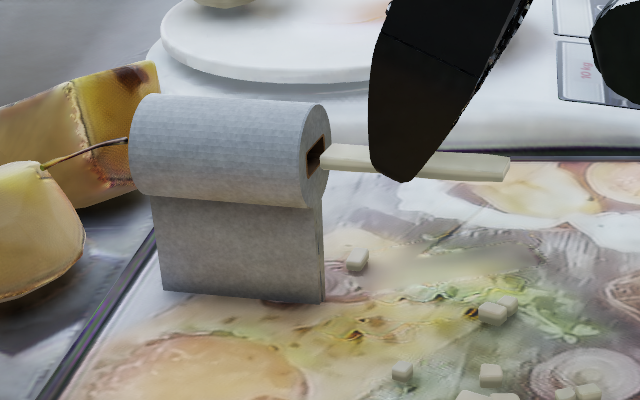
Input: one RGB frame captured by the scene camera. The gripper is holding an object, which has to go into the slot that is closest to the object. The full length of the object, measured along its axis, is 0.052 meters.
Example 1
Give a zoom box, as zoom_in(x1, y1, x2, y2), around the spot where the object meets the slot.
zoom_in(280, 30, 530, 280)
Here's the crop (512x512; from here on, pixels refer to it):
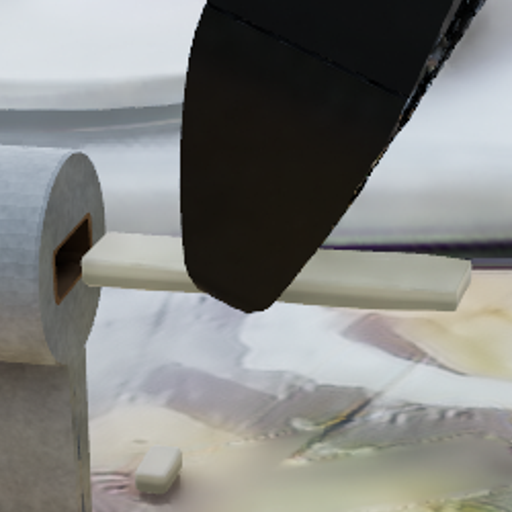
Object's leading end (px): [92, 257]
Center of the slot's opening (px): [73, 258]
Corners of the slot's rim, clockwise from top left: [88, 214], [90, 261], [57, 301], [54, 254]
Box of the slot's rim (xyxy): [54, 214, 90, 301]
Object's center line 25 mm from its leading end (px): [267, 271]
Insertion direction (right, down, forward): [-0.95, -0.08, 0.30]
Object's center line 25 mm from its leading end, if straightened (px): [267, 270]
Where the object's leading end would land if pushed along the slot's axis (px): [76, 256]

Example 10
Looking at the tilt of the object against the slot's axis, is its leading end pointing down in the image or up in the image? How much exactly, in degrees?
0 degrees
